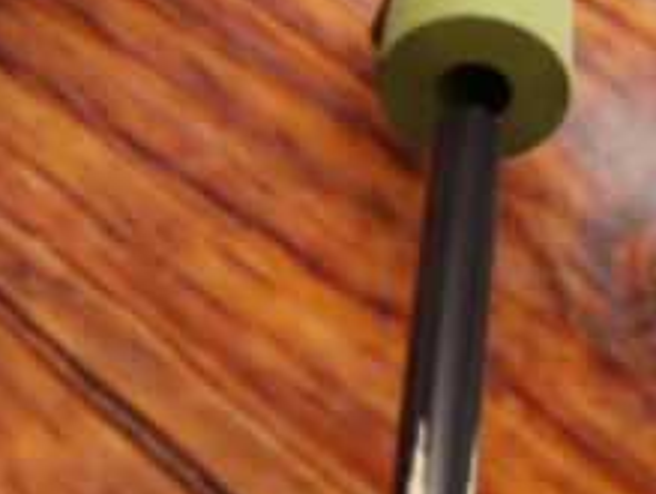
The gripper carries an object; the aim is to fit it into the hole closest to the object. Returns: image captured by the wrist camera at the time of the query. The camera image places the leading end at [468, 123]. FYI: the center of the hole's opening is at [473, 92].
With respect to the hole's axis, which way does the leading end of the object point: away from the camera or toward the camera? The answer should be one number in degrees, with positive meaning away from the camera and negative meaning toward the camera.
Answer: 1
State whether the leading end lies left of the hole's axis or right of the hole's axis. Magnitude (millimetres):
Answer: 0.7 mm left
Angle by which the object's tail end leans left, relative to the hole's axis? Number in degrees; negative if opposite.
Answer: 0
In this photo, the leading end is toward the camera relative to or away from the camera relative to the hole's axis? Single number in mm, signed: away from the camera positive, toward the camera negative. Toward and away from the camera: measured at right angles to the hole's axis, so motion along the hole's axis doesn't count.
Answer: 2.9
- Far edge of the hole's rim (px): [471, 121]
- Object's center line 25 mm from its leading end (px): [461, 192]
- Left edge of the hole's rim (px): [434, 89]
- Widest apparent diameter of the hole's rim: 78 px
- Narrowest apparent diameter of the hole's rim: 59 px
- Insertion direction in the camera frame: [0.09, -0.82, 0.56]
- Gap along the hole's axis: 8.9 mm
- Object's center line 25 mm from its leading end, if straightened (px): [462, 194]
